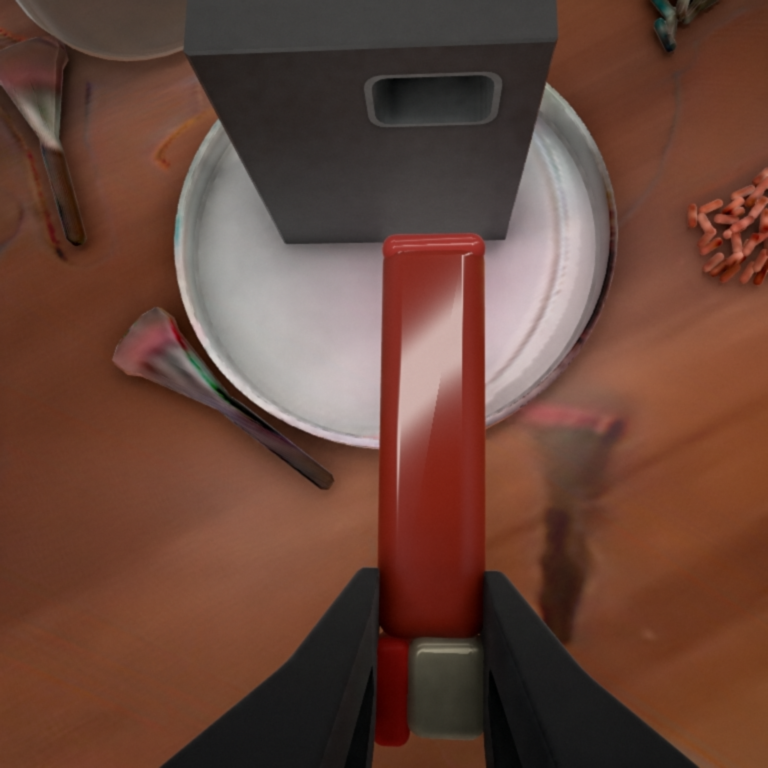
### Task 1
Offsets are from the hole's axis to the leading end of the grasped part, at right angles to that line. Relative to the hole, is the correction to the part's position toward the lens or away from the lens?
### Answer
Away from the lens
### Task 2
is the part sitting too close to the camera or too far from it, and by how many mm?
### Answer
too close to the camera, 2.4 mm
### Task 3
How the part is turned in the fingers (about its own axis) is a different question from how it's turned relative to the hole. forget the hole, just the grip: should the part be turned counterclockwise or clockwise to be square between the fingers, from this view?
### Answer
clockwise
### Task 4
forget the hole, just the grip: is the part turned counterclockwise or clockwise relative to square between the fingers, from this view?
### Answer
counterclockwise
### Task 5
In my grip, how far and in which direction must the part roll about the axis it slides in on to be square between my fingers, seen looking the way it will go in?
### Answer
2° clockwise
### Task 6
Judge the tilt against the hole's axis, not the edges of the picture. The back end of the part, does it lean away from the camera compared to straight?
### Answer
Yes
